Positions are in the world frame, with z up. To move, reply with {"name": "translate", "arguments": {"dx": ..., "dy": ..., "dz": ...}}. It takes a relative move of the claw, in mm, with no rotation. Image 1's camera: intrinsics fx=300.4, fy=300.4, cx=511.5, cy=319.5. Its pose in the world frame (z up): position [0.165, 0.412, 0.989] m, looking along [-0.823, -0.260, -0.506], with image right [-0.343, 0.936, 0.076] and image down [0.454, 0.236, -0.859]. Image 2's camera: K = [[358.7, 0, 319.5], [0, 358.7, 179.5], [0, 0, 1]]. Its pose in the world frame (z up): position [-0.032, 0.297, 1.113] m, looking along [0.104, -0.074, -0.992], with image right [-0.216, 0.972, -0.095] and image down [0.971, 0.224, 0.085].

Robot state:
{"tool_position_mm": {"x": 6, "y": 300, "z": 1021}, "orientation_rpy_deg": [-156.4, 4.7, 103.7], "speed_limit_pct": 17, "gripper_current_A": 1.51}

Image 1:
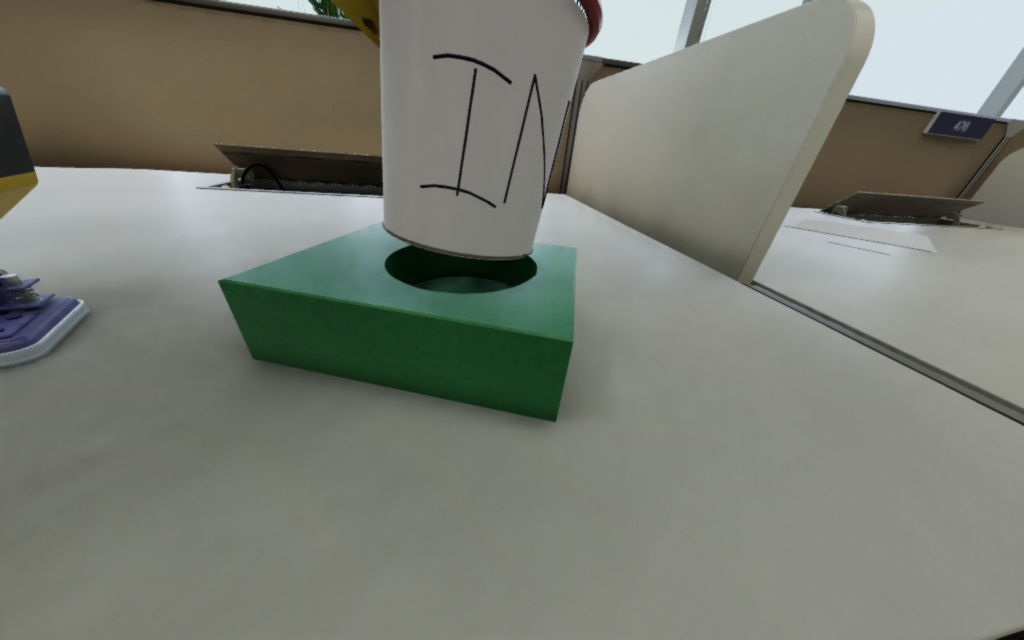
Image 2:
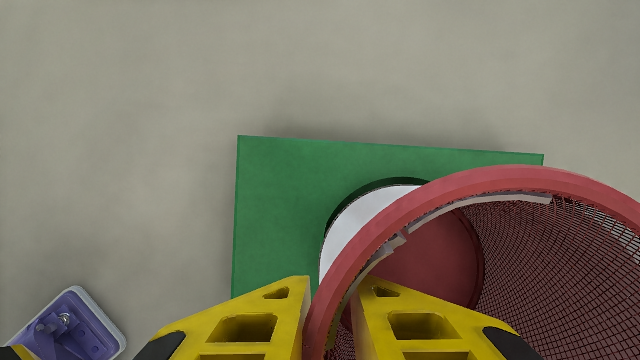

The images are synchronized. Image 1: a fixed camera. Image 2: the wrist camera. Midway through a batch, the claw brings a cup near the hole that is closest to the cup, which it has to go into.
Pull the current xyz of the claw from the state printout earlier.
{"x": 6, "y": 300, "z": 1021}
